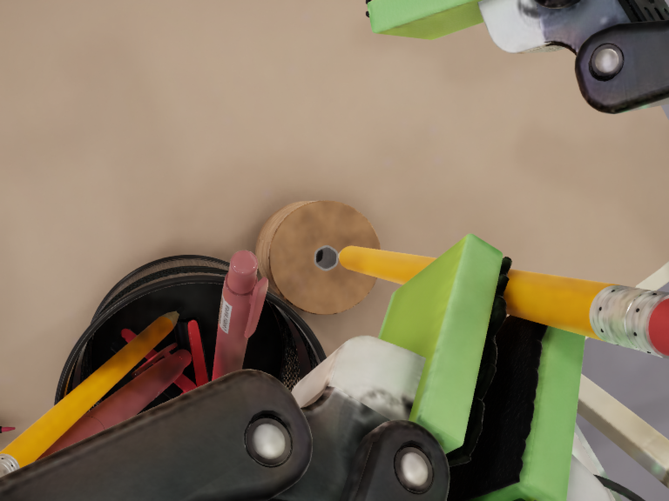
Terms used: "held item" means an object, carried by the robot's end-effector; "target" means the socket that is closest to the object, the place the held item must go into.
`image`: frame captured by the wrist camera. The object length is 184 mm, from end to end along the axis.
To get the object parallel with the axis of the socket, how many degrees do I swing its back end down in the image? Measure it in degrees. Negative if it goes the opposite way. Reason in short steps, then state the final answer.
Leading end at (338, 255)
50 mm back along its center line: (376, 263)
If it were straight, that would be at (378, 266)
The difference has a component of 3.1 px up in the image
At about 3.68 px/mm, that's 3.1 / 3.68 = 0.8 mm
Its back end leans asin(0.8 / 50) = 1° that way, so its leading end points down in the image
Final answer: 1
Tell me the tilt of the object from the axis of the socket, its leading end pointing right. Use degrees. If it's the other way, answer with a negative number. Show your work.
Leading end at (338, 255)
50 mm back along its center line: (376, 263)
If it were straight, that would be at (378, 266)
The difference has a component of 2.2 px left
At about 3.57 px/mm, that's 2.2 / 3.57 = 0.6 mm
Its back end leans asin(0.6 / 50) = 1° that way, so its leading end points right
Final answer: 1
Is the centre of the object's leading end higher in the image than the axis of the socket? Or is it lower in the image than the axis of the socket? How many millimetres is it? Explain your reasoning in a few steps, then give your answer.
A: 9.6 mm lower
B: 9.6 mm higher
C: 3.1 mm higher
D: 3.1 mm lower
Leading end at (338, 255), socket at (326, 258)
Gap along the axis ≈ 33.1 mm
Pushed straight in, it lands at (319, 249)
Its miss has a component of 8.4 px up in the image
Scale that way ≈ 2.67 px/mm
Offset = 8.4 / 2.67 = 3.1 mm
Final answer: C
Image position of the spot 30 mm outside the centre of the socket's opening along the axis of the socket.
(344, 263)
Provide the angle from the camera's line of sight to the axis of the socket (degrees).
12
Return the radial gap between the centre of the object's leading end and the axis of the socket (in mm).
4.2
